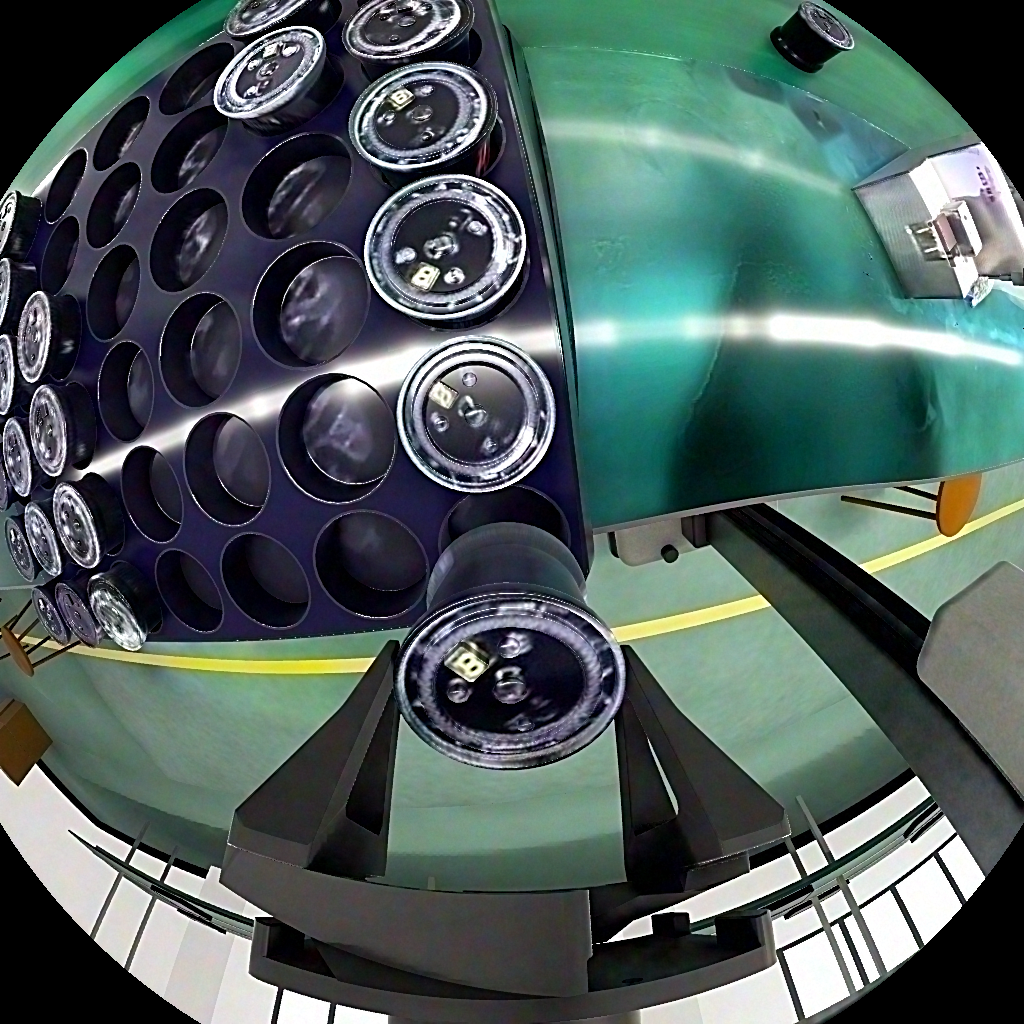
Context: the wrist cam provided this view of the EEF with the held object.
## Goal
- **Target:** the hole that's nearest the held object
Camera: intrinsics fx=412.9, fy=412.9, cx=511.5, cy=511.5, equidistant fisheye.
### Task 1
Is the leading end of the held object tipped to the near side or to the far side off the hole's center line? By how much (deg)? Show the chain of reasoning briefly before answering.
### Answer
Leading end at [506, 595]
50 mm back along its center line: [508, 656]
If it were straight, that would be at [509, 668]
The difference has a component of 11.6 px to the near side
At about 2.1 px/mm, that's 11.6 / 2.1 = 5.5 mm
Its tail end leans asin(5.5 / 50) = 6° that way, so its leading end points to the far side
Answer: Far side, 6°
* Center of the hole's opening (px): [504, 545]
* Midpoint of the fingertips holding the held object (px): [509, 654]
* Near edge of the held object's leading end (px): [504, 521]
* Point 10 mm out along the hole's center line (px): [504, 553]
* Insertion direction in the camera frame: [-0.03, -0.35, 0.94]
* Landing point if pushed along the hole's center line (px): [505, 545]
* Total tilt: 6°
